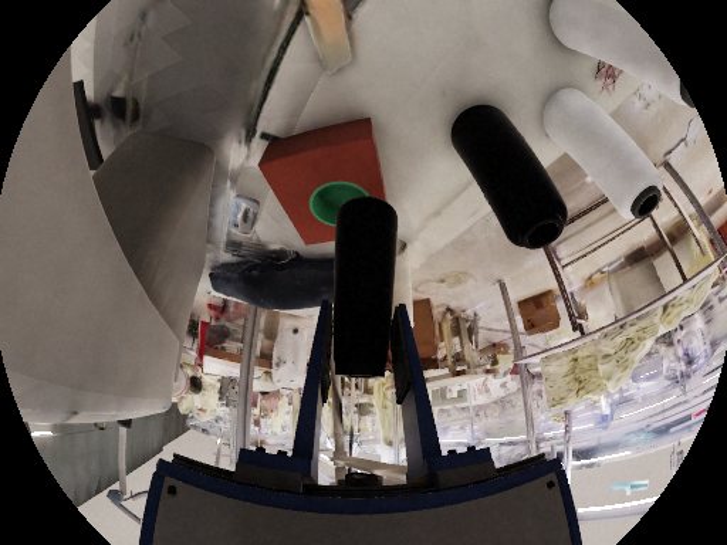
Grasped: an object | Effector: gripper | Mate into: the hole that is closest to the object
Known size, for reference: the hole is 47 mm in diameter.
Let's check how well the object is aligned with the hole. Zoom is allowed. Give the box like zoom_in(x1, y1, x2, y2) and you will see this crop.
zoom_in(220, 100, 550, 430)
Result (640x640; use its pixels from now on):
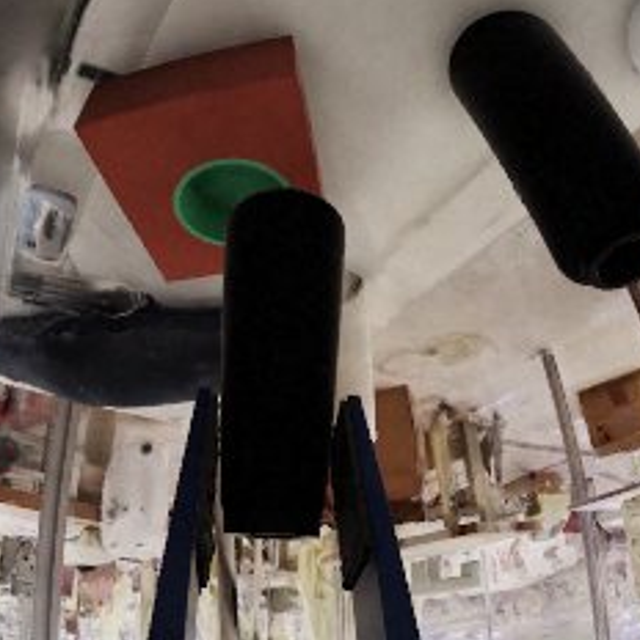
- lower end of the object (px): (285, 224)
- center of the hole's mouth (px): (234, 206)
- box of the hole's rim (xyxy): [179, 163, 289, 242]
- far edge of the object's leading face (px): (283, 256)
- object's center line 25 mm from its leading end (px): (283, 277)
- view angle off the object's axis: 50°
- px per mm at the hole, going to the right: 2.3
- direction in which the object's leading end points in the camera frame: [0.04, -0.89, 0.45]
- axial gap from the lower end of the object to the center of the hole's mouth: 21 mm
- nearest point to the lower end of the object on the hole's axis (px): (232, 242)
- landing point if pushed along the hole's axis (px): (284, 188)
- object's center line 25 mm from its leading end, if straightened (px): (287, 274)

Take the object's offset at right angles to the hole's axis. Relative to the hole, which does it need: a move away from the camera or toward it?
away

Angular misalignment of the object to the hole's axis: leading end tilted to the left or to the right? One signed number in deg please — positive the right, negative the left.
3

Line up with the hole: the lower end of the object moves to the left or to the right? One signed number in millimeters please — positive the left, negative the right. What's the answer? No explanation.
21

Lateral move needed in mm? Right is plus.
-21 mm

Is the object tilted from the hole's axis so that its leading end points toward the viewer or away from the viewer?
toward

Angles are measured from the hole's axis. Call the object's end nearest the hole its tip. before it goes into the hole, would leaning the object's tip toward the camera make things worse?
yes
